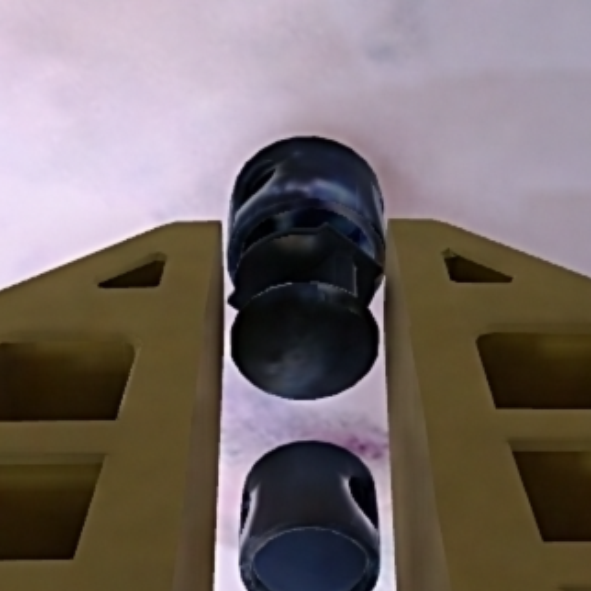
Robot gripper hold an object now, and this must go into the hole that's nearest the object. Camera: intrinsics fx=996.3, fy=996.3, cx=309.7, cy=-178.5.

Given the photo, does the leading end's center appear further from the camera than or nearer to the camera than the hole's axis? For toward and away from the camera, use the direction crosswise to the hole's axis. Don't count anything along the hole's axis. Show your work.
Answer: Leading end at (304, 279), hole at (307, 265)
Gap along the axis ≈ 5.1 mm
Pushed straight in, it lands at (304, 240)
Its miss has a component of 25.1 px nearer to the camera
Scale that way ≈ 8.19 px/mm
Offset = 25.1 / 8.19 = 3.1 mm
Final answer: nearer
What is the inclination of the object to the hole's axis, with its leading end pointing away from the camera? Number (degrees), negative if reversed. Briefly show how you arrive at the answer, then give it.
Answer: Leading end at (304, 279)
10 mm back along its center line: (304, 375)
If it were straight, that would be at (304, 368)
The difference has a component of 7.3 px further from the camera
At about 9.17 px/mm, that's 7.3 / 9.17 = 0.8 mm
Its rear end leans asin(0.8 / 10) = 5° that way, so its leading end points nearer to the camera
Final answer: -5
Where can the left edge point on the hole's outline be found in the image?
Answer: (239, 265)
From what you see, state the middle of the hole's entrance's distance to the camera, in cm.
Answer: 10.9 cm
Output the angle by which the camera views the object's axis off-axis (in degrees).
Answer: 48°
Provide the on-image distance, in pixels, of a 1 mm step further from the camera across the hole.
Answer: 8.1
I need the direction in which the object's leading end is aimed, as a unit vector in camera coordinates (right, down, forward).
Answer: [-0.01, -0.39, 0.92]
